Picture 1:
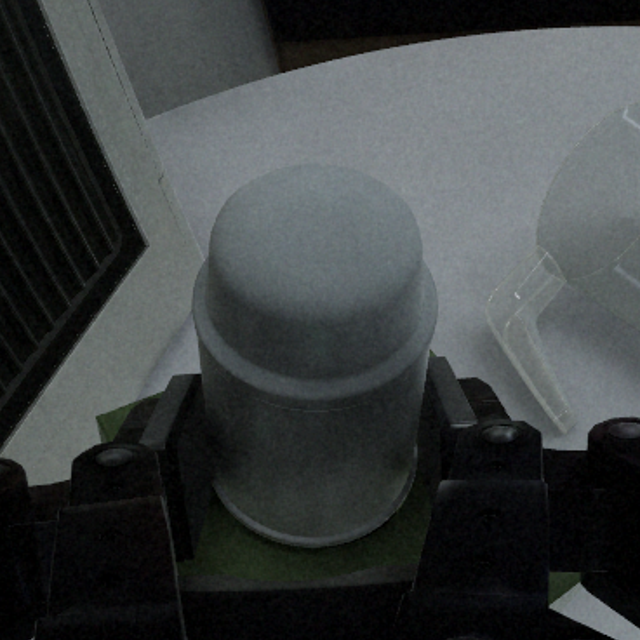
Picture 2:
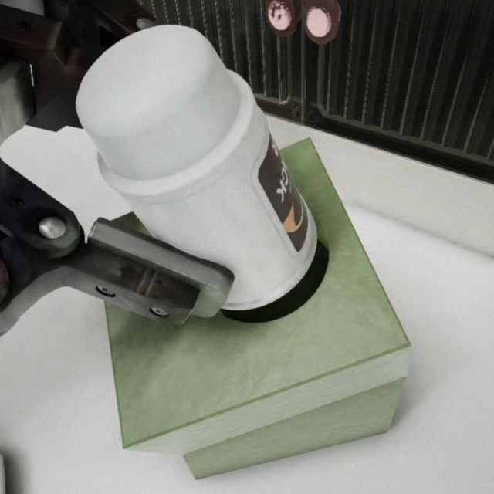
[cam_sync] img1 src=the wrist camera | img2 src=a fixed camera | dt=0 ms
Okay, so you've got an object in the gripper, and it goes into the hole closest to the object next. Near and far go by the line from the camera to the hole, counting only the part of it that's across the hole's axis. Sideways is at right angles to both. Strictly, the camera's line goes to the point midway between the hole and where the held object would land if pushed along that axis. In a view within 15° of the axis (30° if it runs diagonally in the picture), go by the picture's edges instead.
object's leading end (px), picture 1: (311, 452)
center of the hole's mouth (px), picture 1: (311, 456)
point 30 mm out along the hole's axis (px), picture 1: (325, 373)
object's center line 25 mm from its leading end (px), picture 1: (314, 392)
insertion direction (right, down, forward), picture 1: [-0.09, 0.79, 0.61]
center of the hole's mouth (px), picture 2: (259, 255)
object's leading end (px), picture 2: (249, 247)
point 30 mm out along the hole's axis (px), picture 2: (231, 208)
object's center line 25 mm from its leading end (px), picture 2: (218, 201)
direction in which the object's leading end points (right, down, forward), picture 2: [0.34, 0.50, 0.80]
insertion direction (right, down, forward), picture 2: [0.27, 0.43, 0.86]
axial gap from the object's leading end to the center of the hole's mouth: 5 mm
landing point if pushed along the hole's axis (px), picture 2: (253, 253)
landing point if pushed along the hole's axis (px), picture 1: (309, 464)

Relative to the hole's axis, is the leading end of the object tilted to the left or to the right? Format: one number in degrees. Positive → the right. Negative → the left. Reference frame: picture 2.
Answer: 1.5

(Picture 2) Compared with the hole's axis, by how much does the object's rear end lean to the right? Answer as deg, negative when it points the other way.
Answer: -1.5

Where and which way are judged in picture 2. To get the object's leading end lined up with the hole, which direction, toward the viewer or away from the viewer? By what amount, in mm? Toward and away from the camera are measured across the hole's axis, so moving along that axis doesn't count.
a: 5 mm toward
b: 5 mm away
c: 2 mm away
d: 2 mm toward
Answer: d

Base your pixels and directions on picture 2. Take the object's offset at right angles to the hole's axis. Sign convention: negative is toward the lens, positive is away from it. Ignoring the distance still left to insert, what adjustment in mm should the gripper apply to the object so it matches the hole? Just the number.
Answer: -2

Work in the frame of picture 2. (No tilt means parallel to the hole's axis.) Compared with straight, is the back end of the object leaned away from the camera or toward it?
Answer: Away from the camera

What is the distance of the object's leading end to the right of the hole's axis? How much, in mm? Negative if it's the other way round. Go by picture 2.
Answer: -1
